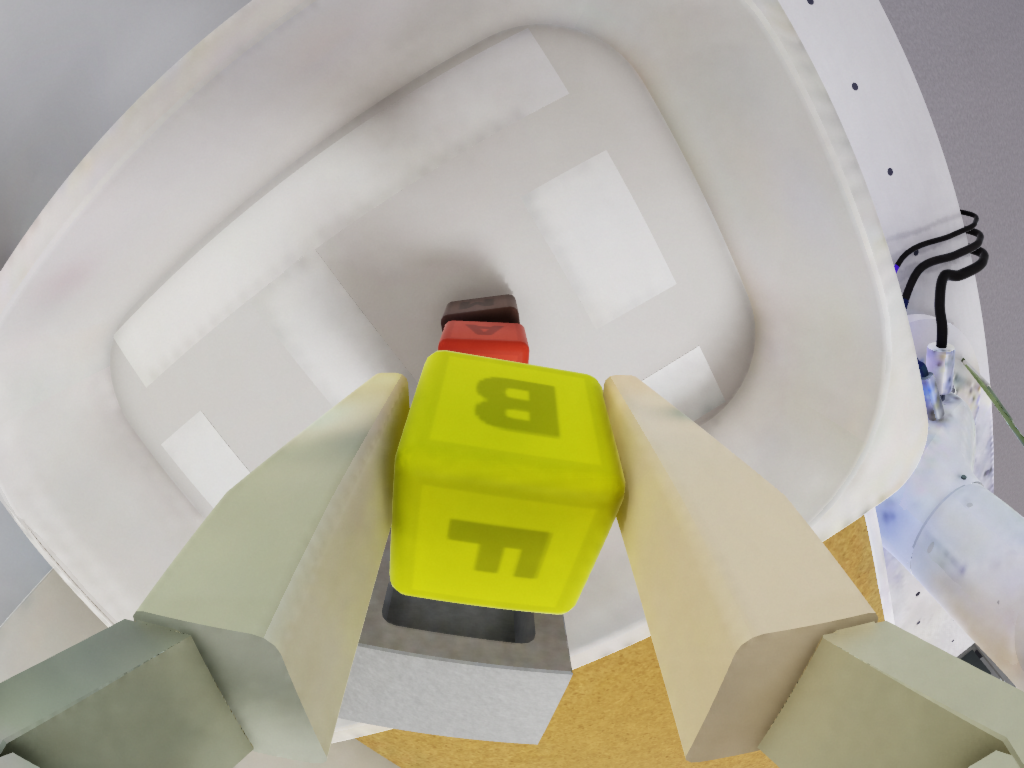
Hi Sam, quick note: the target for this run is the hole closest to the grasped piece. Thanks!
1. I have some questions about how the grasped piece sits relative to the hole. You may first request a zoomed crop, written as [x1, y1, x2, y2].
[190, 208, 750, 768]
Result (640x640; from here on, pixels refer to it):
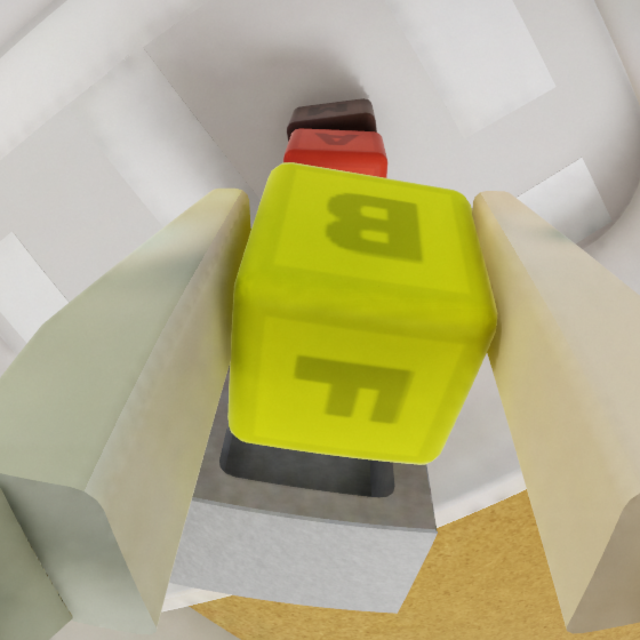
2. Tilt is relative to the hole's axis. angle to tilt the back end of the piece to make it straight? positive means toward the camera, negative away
-11°
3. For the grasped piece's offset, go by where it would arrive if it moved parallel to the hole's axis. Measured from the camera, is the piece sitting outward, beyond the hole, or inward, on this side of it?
Inward
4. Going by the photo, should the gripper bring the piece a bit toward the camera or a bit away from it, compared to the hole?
A bit away from the camera, 17.2 mm.
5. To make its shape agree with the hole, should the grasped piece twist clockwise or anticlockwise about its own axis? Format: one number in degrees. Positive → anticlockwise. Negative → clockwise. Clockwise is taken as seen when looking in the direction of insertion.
1
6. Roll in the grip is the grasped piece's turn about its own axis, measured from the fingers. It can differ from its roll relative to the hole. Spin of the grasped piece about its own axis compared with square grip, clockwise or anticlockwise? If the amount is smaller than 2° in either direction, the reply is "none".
none
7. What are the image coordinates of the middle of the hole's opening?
(310, 429)
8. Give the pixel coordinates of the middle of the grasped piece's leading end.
(337, 384)
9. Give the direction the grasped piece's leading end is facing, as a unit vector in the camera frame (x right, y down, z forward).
[-0.18, 0.84, 0.51]
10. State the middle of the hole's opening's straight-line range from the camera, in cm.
13.8 cm
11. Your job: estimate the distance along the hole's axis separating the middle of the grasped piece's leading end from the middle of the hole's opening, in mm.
27.7 mm
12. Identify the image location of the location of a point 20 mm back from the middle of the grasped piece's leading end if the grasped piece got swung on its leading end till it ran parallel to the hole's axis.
(360, 288)
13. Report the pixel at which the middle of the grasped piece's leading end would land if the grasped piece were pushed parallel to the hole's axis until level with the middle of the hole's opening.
(313, 486)
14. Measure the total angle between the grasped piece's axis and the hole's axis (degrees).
11°
